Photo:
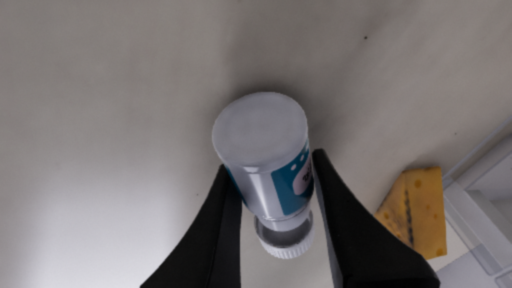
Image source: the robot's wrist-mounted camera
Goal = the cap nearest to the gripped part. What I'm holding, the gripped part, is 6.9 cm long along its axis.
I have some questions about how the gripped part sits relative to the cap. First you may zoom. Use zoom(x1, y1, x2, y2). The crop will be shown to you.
zoom(140, 88, 340, 288)
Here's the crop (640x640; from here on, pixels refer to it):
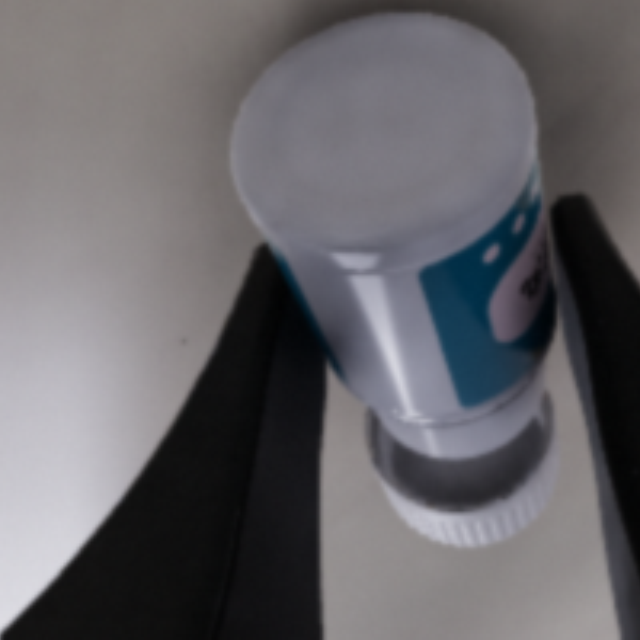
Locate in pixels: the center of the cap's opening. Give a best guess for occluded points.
(457, 418)
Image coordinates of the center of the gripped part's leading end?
(456, 373)
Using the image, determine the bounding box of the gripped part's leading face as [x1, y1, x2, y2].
[369, 296, 546, 458]
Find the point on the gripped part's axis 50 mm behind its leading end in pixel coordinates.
(402, 202)
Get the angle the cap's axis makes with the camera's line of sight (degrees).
26°
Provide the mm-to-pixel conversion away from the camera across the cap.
5.0
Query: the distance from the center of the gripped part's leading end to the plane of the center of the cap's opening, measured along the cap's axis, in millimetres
17.0 mm
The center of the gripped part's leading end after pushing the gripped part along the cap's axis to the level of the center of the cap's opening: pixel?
(468, 416)
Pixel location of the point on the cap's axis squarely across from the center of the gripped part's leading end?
(444, 375)
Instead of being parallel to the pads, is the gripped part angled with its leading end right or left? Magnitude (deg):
Right, 1°
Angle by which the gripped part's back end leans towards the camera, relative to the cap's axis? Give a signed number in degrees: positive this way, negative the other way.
1
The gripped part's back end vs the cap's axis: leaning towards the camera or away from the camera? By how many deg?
Towards, 1°
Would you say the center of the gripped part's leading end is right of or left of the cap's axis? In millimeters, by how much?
Right, 2.2 mm
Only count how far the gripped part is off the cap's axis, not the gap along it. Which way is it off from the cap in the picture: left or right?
Right
